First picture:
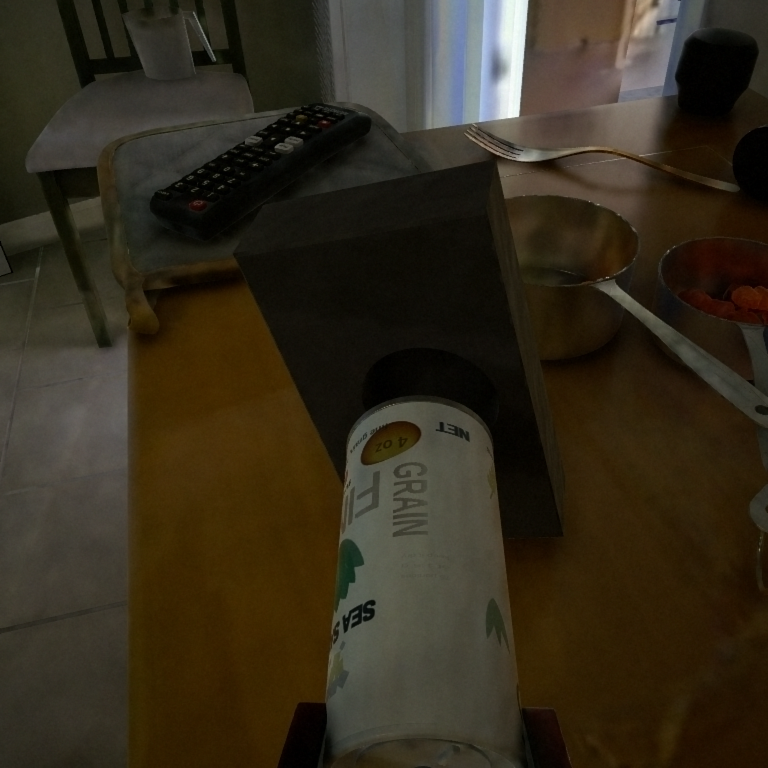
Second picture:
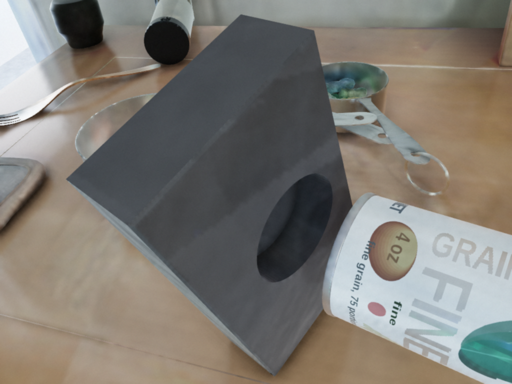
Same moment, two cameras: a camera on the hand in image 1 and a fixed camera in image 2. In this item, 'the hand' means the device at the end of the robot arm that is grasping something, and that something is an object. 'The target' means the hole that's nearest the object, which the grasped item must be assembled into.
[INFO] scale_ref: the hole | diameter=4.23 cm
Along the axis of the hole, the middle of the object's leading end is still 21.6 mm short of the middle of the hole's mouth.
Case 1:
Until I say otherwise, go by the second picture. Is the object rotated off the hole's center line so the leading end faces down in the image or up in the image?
Down
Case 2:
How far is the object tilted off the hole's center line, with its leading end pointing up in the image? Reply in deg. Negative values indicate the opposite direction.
-8
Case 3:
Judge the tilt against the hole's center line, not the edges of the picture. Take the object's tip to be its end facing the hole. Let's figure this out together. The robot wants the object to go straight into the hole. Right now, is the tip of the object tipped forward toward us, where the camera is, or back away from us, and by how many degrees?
Forward toward us, 5 degrees.
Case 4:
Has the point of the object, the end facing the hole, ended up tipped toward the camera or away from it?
Toward the camera
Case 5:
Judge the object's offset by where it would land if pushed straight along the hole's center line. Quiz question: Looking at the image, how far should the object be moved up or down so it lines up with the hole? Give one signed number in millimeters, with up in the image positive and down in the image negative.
-1 mm
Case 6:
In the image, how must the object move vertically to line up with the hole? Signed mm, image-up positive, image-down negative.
-1 mm
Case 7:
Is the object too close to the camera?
Yes.
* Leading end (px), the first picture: [419, 449]
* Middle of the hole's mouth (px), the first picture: [429, 402]
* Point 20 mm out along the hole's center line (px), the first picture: [418, 449]
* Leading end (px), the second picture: [350, 253]
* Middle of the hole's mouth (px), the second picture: [297, 229]
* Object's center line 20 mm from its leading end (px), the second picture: [412, 276]
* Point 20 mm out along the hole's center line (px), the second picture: [345, 255]
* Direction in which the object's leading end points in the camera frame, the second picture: [-0.83, -0.28, 0.48]
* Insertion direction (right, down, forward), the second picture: [-0.73, -0.38, 0.57]
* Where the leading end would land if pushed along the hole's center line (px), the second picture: [298, 224]
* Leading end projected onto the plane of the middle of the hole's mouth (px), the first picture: [430, 398]
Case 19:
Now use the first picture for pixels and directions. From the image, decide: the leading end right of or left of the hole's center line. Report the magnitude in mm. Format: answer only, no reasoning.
0 mm
